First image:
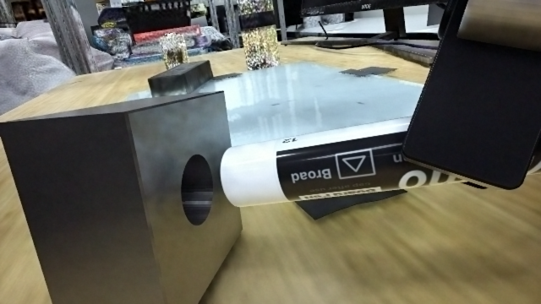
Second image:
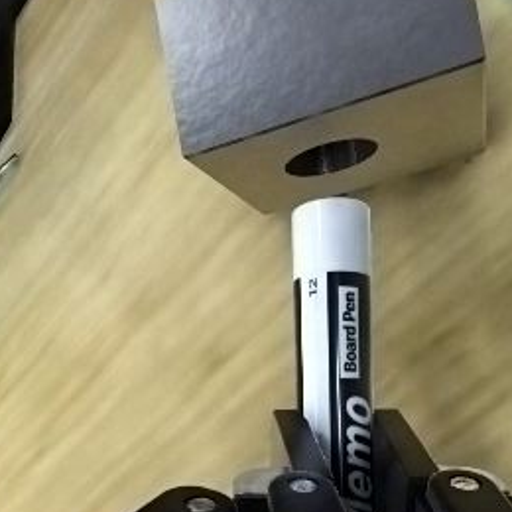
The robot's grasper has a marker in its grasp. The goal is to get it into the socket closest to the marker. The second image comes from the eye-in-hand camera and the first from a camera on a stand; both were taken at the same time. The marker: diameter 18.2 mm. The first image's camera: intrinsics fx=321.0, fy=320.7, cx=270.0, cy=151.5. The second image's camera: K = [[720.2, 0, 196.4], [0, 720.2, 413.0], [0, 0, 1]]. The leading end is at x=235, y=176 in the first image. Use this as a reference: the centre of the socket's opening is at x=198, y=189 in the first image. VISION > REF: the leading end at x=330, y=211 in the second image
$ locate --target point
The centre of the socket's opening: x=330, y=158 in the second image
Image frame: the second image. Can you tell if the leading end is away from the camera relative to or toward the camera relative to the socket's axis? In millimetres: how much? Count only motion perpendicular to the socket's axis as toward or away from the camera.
toward, 4.1 mm
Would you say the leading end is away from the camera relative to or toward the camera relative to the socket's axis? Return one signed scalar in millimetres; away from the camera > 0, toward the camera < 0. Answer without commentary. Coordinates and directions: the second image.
-4.1
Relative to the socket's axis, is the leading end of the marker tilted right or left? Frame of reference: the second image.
right
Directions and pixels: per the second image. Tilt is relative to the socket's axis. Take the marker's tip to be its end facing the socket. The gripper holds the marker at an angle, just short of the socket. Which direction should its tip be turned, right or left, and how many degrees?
Left, 8 degrees
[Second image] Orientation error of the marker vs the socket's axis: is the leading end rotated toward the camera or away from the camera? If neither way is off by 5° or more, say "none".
away
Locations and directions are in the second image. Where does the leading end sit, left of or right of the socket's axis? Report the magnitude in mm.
left, 2.3 mm
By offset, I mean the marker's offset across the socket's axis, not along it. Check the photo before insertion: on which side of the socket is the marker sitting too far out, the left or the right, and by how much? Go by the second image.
The left, 2.3 mm
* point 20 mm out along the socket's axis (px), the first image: x=259, y=188
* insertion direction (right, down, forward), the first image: [-0.97, 0.05, 0.23]
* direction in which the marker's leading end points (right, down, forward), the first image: [-0.91, 0.15, 0.38]
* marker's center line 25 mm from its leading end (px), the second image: x=332, y=314
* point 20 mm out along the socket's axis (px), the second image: x=345, y=239
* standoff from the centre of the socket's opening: 13.4 mm
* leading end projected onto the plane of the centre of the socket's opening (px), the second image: x=320, y=155
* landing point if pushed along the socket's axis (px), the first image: x=194, y=178
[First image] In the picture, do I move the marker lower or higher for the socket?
Move it lower in the picture.
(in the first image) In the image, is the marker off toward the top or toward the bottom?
Top
